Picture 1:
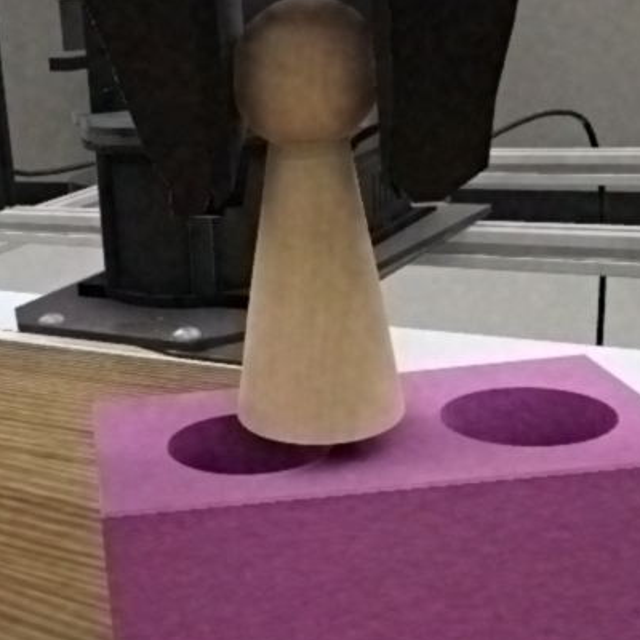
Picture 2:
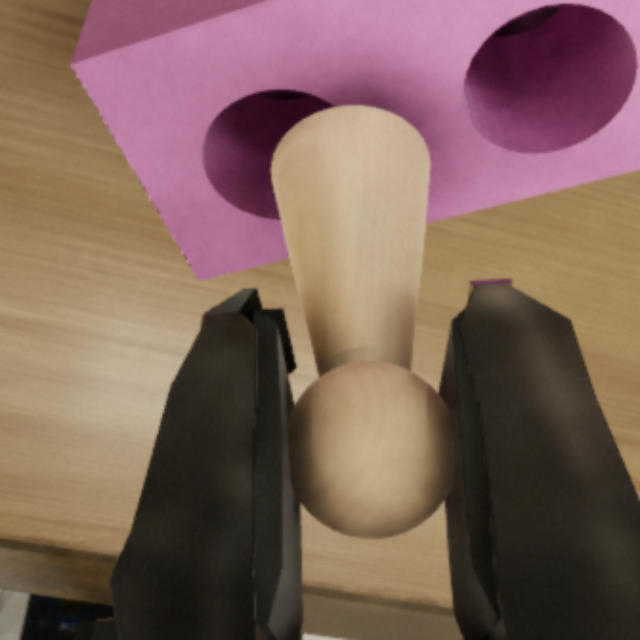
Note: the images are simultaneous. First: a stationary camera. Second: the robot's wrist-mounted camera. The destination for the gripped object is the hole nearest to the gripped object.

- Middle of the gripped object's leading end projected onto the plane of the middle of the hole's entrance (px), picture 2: (349, 151)
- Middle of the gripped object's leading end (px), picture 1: (319, 411)
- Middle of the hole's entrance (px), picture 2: (282, 158)
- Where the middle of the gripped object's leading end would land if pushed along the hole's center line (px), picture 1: (321, 440)
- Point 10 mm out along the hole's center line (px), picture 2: (281, 198)

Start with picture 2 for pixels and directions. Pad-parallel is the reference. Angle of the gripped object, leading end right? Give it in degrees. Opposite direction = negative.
0

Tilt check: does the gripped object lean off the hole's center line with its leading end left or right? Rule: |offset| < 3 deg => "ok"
ok

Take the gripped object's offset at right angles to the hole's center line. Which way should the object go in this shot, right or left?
It should go left.

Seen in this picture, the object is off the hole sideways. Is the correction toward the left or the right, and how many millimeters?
Toward the left, 10.6 mm
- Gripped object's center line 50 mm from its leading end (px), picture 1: (305, 73)
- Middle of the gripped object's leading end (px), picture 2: (350, 170)

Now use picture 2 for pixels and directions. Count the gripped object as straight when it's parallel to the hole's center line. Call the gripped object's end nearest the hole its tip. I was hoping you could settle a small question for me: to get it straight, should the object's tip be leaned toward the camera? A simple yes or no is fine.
No

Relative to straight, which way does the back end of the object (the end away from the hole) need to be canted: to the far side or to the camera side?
Camera side
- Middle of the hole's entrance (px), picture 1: (249, 441)
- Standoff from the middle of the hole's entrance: 4.7 mm
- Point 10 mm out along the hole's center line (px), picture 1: (245, 380)

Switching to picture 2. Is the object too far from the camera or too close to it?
Too close to the camera, by 1.0 mm.

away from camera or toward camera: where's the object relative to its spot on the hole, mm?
toward camera, 1.0 mm
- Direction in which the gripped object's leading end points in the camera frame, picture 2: [-0.01, -0.75, 0.66]
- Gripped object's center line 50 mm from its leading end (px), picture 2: (370, 448)
